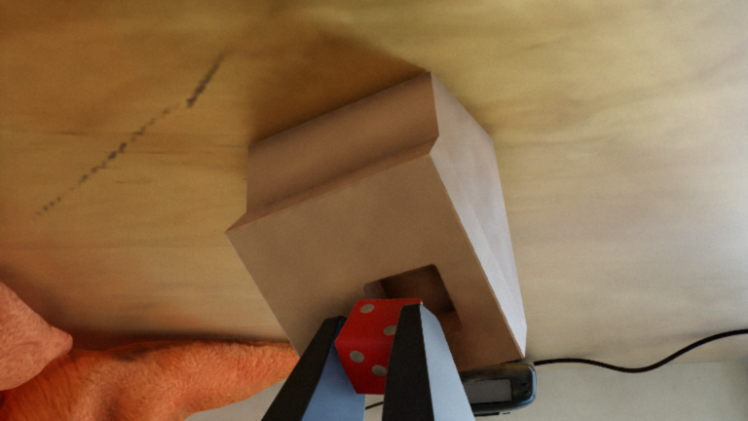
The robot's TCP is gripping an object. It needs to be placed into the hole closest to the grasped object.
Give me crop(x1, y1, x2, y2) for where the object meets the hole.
crop(290, 220, 480, 410)
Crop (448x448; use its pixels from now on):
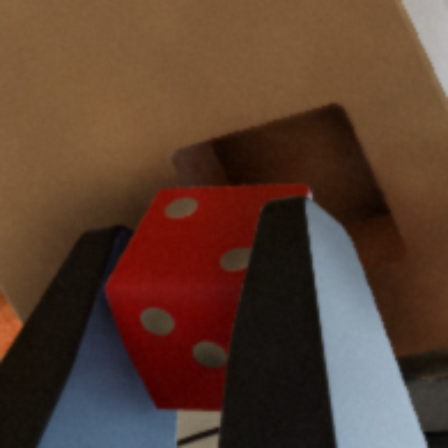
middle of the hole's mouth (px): (288, 204)
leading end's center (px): (248, 244)
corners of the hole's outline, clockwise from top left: (162, 153), (339, 101), (416, 256), (241, 298)
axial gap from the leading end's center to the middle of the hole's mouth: 2.4 mm
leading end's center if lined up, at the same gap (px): (282, 219)
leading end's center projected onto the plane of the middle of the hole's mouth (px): (254, 230)
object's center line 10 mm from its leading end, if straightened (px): (221, 311)
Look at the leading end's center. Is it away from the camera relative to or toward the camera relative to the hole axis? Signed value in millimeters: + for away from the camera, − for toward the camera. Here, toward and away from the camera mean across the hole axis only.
4.4
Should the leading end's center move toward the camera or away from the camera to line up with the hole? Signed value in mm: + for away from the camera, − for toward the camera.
-4.4
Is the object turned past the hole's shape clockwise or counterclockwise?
clockwise
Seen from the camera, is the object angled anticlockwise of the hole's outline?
No
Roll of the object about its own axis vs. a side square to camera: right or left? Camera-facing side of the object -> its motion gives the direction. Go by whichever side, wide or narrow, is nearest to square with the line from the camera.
left
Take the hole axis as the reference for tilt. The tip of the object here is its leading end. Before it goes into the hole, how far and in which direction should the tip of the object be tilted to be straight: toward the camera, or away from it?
4° away from the camera
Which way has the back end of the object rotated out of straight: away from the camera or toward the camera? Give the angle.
Away from the camera, 4°
